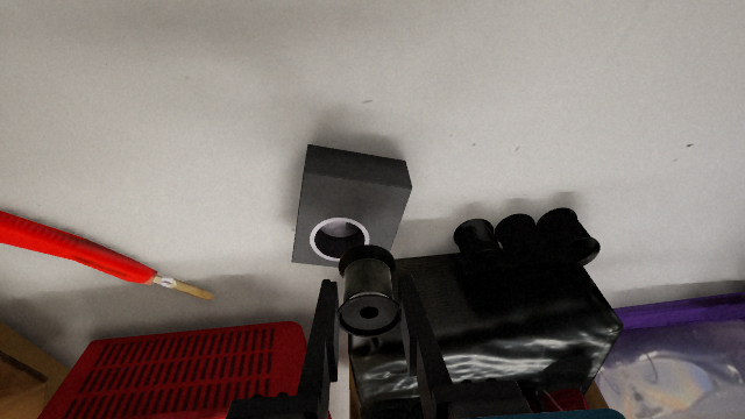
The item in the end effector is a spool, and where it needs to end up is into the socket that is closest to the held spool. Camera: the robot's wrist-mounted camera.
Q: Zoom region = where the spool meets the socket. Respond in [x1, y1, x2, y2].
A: [290, 160, 470, 340]
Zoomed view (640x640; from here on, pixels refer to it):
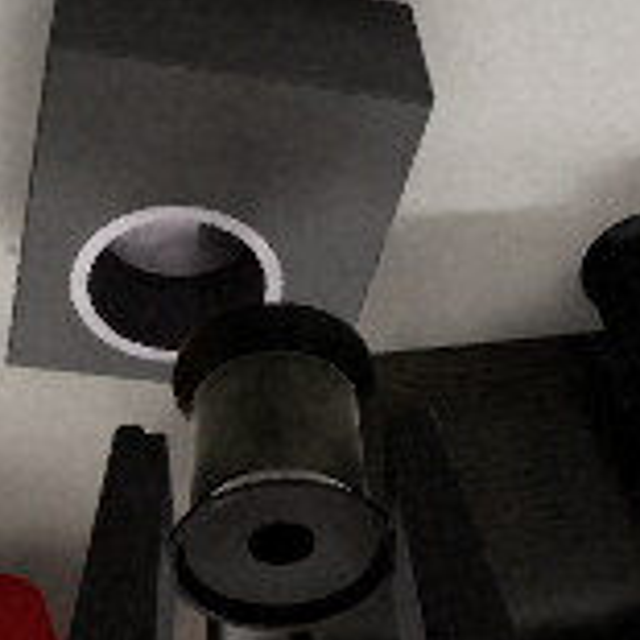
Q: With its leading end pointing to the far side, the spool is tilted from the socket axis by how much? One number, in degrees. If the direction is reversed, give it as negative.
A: 1
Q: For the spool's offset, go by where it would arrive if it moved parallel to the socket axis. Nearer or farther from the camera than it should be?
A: nearer
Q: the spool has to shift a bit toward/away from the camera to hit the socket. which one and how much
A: away, 10.1 mm
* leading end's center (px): (273, 377)
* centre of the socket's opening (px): (177, 287)
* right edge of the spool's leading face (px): (373, 374)
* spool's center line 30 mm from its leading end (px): (281, 537)
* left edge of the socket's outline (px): (87, 290)
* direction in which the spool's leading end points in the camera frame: [-0.05, -0.60, 0.80]
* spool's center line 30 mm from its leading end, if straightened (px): (284, 540)
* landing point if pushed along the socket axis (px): (264, 242)
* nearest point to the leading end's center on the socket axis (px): (175, 424)
